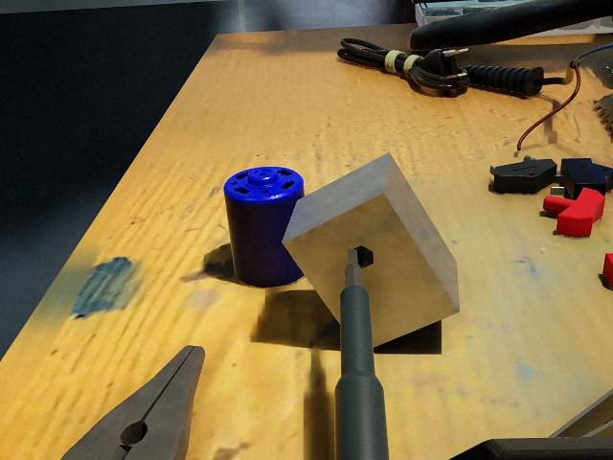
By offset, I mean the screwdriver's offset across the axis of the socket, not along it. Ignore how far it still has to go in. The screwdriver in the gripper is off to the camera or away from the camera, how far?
To the camera, 3.0 mm.

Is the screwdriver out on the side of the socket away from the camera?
No

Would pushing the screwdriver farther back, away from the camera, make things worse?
No

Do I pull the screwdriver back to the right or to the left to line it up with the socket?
right

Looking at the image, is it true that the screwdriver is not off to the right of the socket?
Yes

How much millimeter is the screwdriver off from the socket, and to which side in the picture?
2.8 mm to the left

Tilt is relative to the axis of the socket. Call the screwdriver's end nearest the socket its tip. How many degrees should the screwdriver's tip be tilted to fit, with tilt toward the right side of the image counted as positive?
8°

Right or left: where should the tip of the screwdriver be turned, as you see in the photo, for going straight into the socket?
right

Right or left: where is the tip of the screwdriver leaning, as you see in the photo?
left

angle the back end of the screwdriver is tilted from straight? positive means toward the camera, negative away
-7°

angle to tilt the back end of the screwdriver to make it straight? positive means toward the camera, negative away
+7°
